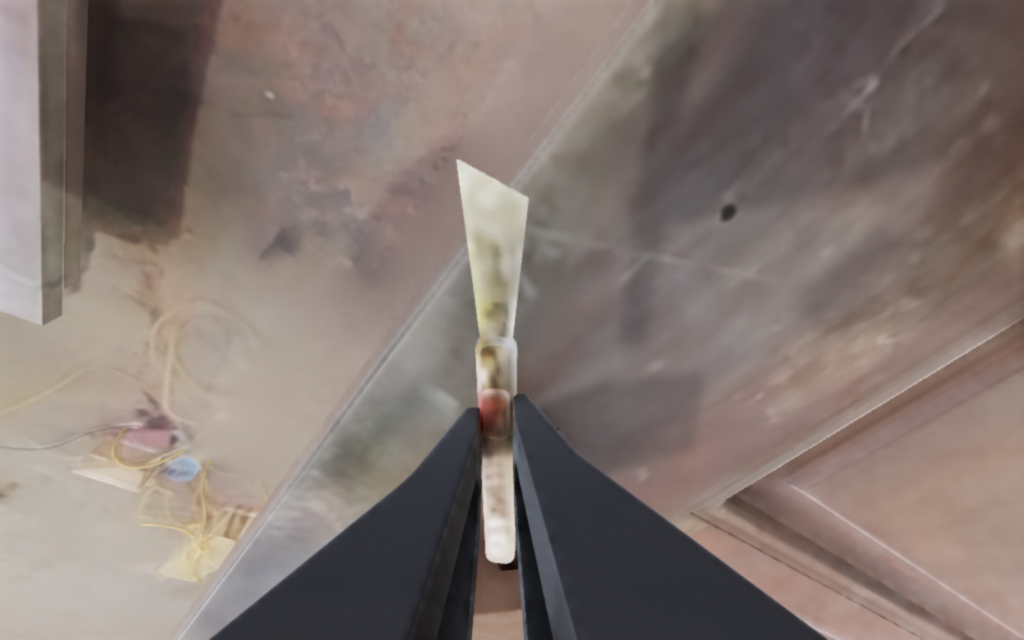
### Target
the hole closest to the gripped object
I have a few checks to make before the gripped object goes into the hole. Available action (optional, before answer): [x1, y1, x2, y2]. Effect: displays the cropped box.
[370, 410, 600, 640]
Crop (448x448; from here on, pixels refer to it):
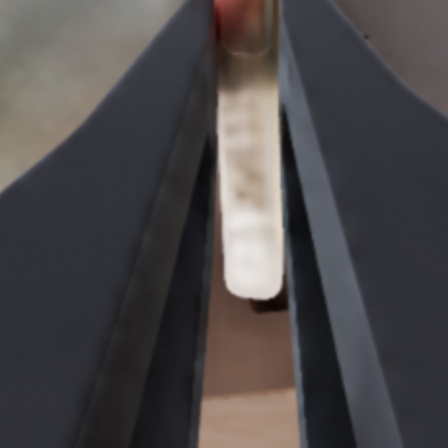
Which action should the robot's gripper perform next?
Tilt the gripped object's back end 8.1° left, pivoting on its leading end. Turn it 7.7° counterclockwise, as seen from its back end. Move the gripped object 4 mm right and 8 mm away from the camera. Then push it straight in.
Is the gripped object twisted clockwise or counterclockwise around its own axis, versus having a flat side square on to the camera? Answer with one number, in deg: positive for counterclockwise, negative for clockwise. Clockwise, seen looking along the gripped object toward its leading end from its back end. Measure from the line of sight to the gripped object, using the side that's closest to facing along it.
-8.6
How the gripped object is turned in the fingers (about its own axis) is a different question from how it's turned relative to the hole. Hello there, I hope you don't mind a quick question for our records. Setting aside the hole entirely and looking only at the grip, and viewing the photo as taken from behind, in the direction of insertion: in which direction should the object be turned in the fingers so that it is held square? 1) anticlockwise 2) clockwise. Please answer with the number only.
1
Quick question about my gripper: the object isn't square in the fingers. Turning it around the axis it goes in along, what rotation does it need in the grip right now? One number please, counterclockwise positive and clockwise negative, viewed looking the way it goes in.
7.5°
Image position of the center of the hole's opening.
(278,293)
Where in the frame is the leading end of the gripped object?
(254,288)
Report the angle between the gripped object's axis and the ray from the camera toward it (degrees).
30.4°
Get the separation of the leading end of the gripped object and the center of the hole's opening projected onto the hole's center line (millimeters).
19 mm
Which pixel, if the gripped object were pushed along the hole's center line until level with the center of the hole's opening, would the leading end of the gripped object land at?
(271,351)
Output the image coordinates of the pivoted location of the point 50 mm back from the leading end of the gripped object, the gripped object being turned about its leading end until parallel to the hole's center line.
(190,57)
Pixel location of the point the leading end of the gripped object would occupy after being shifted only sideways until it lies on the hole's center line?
(262,229)
